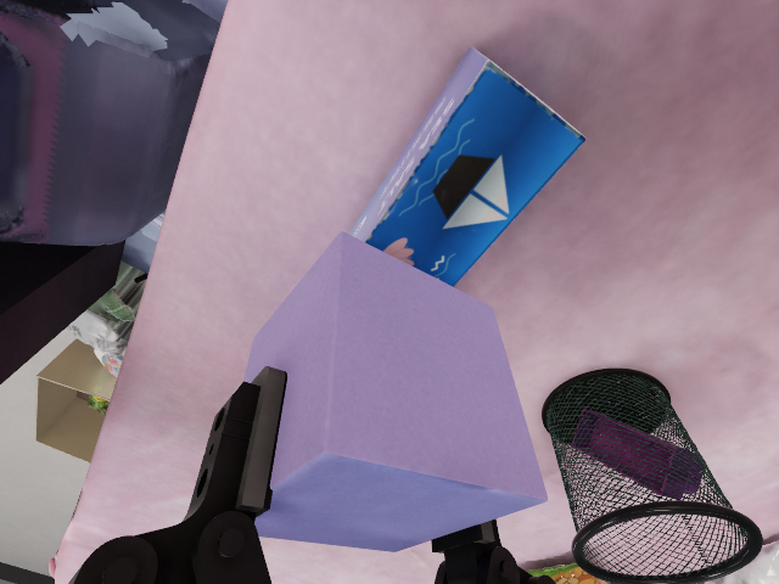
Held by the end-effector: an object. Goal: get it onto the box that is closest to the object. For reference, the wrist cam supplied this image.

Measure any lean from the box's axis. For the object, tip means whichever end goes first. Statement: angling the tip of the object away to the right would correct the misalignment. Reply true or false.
true

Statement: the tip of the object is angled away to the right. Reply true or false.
false

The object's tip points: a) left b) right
a

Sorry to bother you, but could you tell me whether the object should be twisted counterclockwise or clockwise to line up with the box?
Counterclockwise

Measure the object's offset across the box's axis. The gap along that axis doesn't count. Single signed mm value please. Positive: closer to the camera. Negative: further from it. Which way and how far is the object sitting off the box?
10.4

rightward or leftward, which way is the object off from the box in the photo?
leftward

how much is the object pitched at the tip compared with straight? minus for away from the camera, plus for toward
+10.6°

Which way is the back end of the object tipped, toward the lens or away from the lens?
Away from the lens

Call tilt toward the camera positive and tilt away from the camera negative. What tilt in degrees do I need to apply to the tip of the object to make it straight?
-10.6°
